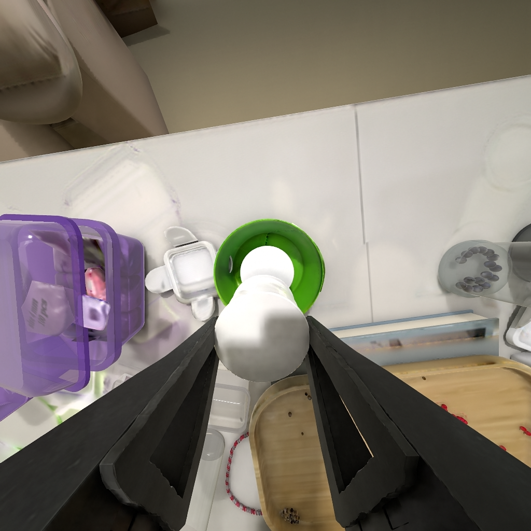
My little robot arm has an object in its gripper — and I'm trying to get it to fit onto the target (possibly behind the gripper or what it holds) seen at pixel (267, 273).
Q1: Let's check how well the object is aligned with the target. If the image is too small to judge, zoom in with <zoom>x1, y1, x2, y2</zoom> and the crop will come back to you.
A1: <zoom>150, 210, 340, 400</zoom>
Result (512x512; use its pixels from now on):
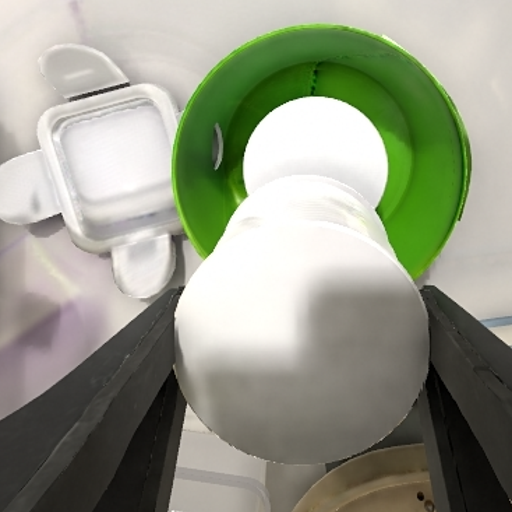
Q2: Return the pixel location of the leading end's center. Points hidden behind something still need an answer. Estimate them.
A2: (305,256)
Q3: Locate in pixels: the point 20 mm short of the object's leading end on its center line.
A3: (304,287)
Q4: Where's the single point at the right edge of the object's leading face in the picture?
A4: (389,256)
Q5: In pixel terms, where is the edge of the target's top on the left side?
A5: (242,170)
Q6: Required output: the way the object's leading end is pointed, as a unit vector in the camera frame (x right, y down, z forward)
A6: [0.00, -0.13, 0.99]
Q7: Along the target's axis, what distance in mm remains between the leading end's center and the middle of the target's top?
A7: Can't tell exactly when looking along the axis: about 11 to 27 mm. A look from the side would help.
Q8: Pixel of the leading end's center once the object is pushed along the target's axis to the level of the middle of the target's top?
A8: (307,234)
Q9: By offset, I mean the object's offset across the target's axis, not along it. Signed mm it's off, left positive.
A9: 2.7 mm
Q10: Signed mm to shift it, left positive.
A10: -2.7 mm
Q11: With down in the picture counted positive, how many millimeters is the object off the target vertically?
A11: 22.1 mm
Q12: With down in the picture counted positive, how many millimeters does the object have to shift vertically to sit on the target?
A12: -22.1 mm
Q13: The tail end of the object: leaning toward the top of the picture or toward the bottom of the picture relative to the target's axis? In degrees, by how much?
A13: 1.4 deg down
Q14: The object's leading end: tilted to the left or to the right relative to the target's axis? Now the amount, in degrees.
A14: 0.9 deg left
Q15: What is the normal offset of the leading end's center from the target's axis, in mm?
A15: 22.2
